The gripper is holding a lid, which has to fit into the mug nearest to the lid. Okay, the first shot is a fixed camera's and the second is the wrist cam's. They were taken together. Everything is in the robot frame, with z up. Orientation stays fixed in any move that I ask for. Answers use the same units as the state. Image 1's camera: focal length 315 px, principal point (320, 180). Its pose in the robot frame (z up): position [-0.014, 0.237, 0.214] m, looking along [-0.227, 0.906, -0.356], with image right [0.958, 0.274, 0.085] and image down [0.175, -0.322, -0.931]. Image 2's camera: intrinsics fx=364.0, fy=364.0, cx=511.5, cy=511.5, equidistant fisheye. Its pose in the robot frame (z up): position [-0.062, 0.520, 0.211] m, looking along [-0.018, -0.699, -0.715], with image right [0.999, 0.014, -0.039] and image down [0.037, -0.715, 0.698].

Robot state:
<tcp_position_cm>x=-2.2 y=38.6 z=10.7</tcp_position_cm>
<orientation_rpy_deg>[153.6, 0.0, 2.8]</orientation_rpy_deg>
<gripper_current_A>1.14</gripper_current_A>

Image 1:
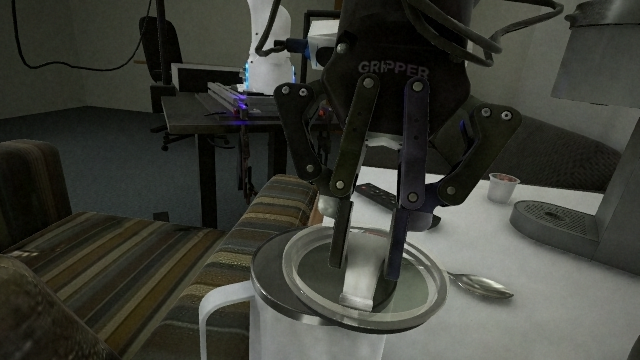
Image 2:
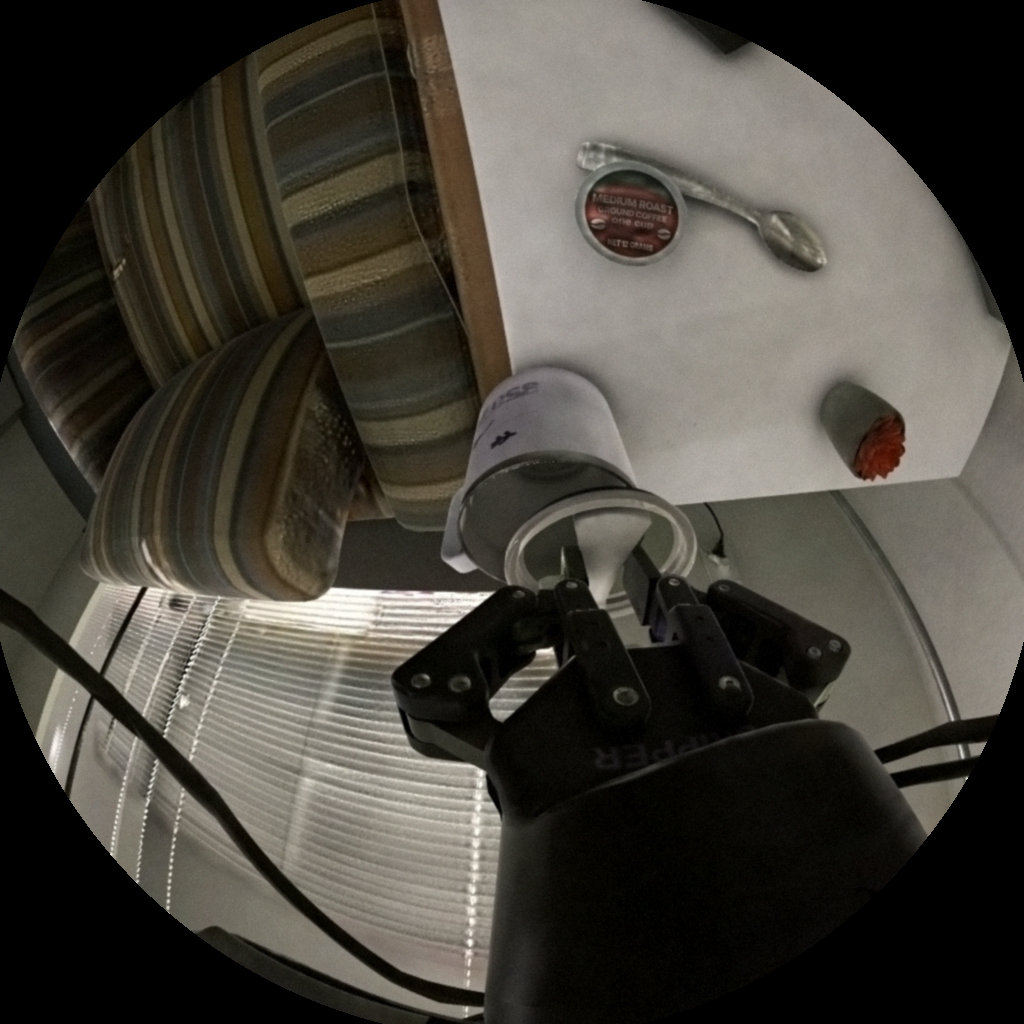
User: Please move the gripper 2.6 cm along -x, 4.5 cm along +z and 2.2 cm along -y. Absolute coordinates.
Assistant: x=-4.8 y=36.4 z=15.2
